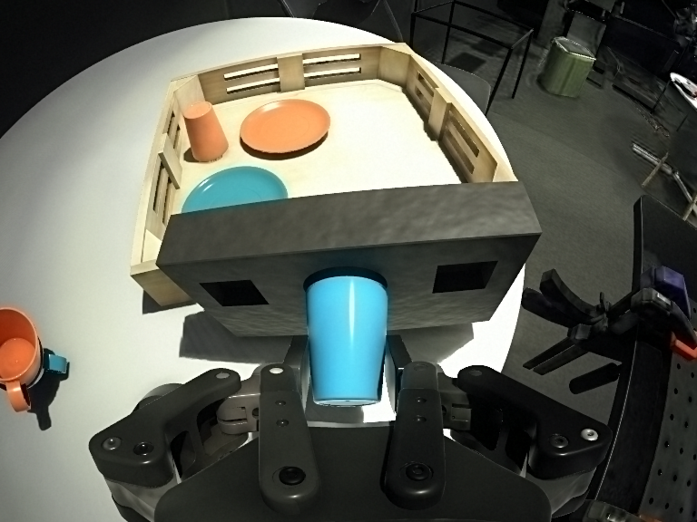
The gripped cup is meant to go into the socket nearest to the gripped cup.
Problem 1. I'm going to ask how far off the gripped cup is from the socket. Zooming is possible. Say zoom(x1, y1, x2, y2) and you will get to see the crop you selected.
zoom(230, 210, 480, 460)
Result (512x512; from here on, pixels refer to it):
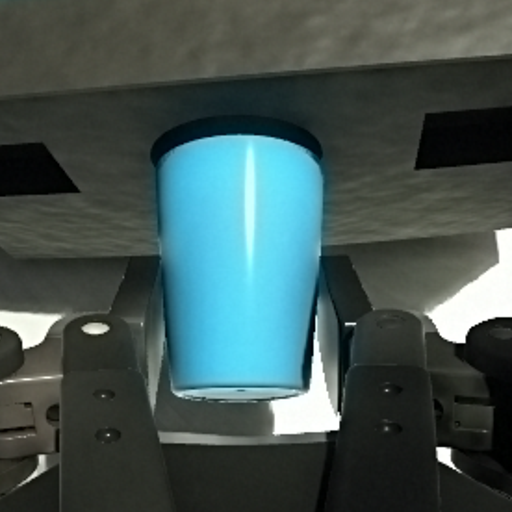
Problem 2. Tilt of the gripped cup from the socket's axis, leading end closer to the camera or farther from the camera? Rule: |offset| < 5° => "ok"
ok
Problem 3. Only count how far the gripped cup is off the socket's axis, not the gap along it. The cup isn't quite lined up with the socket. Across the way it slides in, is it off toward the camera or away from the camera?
away
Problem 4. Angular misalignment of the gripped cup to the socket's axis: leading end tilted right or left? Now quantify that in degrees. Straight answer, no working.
1° right
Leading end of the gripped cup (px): [239, 172]
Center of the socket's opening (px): [236, 158]
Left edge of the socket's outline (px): [150, 159]
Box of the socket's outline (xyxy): [150, 114, 322, 193]
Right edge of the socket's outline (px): [322, 156]
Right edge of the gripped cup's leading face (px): [323, 172]
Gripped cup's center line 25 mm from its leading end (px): [240, 271]
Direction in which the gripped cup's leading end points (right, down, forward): [-0.01, -0.86, 0.51]
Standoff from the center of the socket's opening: 2.9 mm
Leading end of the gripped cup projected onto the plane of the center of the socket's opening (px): [239, 162]
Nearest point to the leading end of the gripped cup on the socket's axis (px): [236, 168]
